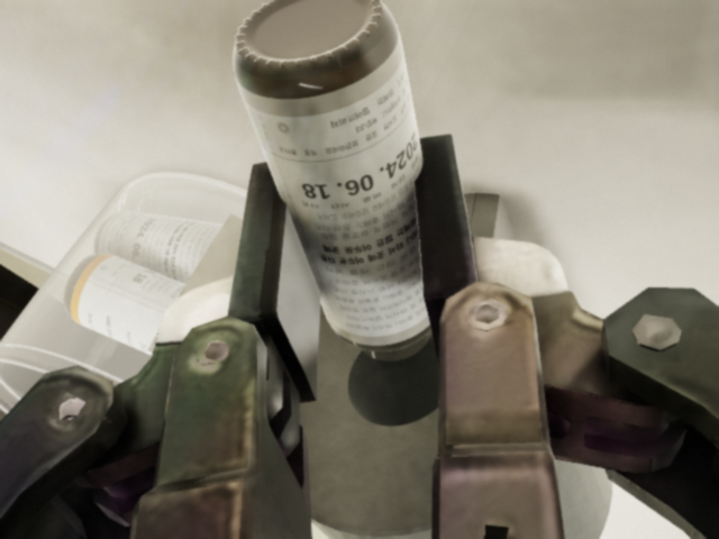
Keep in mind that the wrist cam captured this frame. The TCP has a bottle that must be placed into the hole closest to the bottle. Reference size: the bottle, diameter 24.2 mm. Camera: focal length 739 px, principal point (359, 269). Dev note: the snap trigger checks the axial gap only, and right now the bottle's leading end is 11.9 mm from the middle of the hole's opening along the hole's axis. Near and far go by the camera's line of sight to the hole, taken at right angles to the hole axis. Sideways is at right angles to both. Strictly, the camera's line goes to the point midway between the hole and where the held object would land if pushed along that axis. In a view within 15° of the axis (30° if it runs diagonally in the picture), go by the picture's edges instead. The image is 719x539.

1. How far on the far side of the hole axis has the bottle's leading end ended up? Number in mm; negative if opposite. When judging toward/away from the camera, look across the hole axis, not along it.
+1
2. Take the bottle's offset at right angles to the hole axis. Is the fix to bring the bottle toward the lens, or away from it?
Toward the lens, 1 mm.
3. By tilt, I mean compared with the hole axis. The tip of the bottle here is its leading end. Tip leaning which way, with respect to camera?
Away from the camera.
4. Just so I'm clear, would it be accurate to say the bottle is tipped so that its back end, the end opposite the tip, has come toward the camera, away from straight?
Yes
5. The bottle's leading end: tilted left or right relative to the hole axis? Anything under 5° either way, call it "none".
Left
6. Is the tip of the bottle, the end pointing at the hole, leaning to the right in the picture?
No
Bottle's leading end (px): (393, 328)
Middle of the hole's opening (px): (402, 372)
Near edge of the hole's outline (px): (428, 414)
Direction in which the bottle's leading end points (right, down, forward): [0.20, 0.66, 0.72]
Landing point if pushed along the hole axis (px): (413, 360)
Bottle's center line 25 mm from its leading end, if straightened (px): (344, 250)
